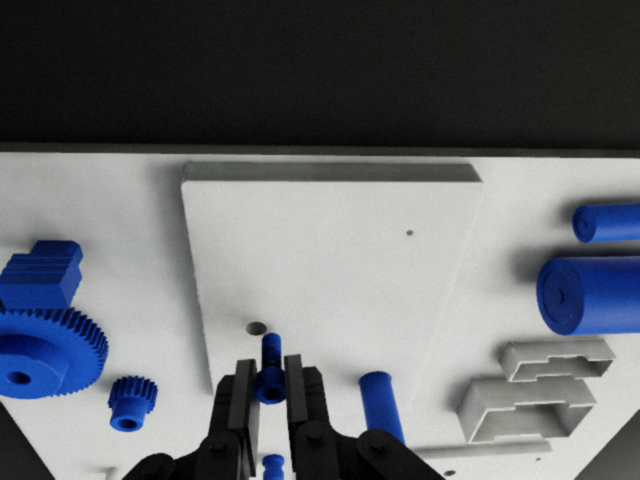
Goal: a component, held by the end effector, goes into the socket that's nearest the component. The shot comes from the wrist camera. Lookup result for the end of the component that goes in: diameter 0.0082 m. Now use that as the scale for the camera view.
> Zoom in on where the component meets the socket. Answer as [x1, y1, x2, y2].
[220, 320, 350, 450]
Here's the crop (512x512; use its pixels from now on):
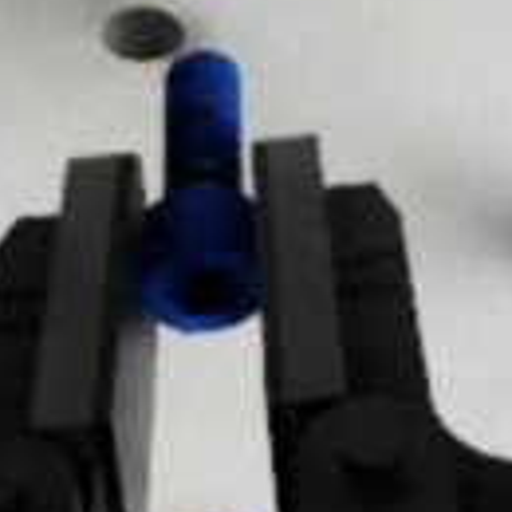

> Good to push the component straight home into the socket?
No. Tilt the component's back end 5.2 degrees further from the camera, pivoting on its leading end. Move the component 6.5 mm to the left and 1.8 mm nearer to the camera. Then push it straight in.
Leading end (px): (201, 76)
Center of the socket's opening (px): (142, 35)
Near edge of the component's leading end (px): (202, 49)
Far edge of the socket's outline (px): (142, 61)
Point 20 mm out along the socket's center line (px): (138, 190)
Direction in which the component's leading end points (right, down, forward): [-0.10, -0.56, 0.82]
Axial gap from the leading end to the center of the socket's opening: 4.3 mm
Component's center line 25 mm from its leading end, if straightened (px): (202, 279)
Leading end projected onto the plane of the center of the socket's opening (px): (201, 45)
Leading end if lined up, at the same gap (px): (141, 66)
